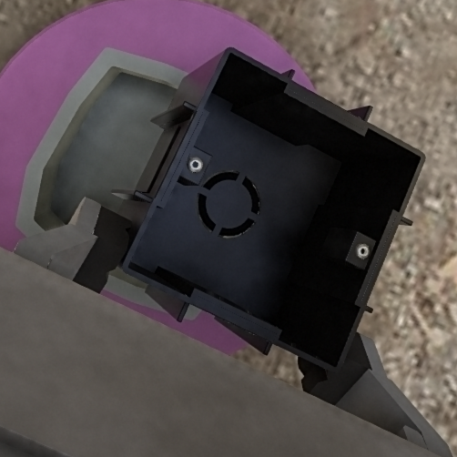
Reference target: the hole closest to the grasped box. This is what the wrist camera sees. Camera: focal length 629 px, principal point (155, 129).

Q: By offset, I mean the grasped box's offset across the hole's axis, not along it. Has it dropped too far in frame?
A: Yes

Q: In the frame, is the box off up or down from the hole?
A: down

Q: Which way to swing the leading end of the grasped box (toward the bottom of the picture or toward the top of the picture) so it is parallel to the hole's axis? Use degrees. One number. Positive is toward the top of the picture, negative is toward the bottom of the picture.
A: +6

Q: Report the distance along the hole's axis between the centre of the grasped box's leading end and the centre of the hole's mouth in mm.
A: Unclear from nearly end-on: roughly 3 to 28 mm. A look from the side would settle it.

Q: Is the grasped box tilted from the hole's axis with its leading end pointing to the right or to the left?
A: Left

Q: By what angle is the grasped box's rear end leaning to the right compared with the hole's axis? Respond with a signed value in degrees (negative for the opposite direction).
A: +15
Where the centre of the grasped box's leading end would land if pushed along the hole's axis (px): (224, 196)
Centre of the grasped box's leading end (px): (227, 203)

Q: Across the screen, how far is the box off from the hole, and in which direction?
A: 28 mm to the right

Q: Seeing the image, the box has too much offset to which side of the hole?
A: The right
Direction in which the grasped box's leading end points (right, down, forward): [-0.20, 0.09, 0.98]
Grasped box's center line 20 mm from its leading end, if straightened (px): (231, 212)
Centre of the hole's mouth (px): (149, 183)
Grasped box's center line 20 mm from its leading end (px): (248, 205)
